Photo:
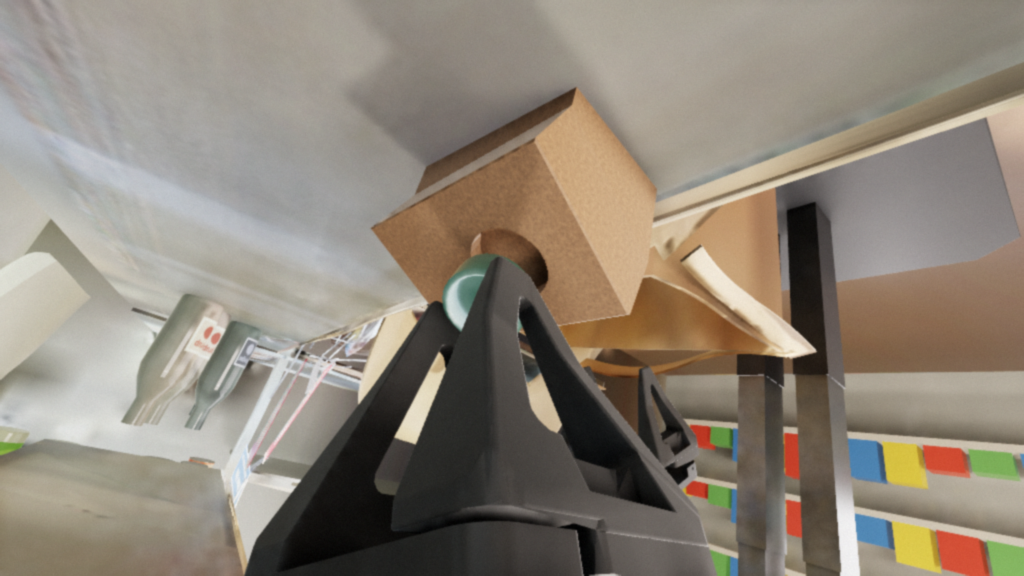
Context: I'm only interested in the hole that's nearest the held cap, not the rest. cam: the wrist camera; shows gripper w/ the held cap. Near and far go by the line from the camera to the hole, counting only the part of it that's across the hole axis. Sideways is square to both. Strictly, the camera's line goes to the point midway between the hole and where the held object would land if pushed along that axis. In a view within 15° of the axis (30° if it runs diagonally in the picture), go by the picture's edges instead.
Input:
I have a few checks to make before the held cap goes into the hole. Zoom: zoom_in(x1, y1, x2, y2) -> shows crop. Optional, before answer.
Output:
zoom_in(450, 210, 620, 380)
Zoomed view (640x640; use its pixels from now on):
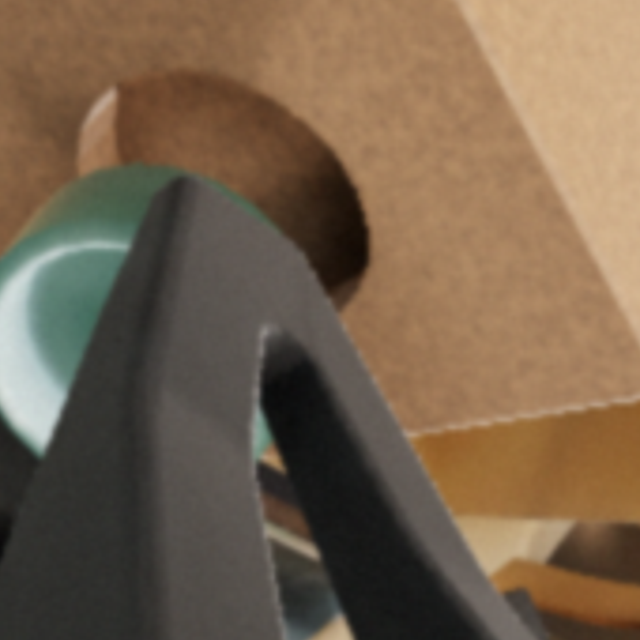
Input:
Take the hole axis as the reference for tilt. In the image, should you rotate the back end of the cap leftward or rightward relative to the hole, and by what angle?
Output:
Leftward, 4°
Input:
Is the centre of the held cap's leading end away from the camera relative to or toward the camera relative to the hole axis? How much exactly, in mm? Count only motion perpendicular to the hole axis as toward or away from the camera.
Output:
Away, 5 mm
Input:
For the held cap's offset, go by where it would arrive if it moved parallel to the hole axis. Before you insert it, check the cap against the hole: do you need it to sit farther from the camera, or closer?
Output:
Closer
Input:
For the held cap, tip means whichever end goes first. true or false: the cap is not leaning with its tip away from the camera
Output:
false
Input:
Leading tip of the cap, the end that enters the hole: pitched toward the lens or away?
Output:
Away
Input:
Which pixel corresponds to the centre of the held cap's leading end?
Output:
(161, 304)
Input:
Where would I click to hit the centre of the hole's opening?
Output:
(218, 210)
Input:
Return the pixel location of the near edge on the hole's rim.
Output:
(293, 112)
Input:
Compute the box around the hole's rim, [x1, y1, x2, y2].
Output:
[77, 69, 368, 337]
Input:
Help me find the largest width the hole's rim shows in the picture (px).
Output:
323 px
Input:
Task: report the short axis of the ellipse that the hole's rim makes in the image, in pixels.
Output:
228 px
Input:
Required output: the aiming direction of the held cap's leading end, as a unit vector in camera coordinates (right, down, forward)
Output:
[0.24, -0.48, 0.84]
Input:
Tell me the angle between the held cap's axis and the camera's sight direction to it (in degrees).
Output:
34 deg
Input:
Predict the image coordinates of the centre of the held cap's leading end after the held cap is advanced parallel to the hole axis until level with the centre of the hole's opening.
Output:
(204, 247)
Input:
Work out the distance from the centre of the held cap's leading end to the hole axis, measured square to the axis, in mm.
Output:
5 mm
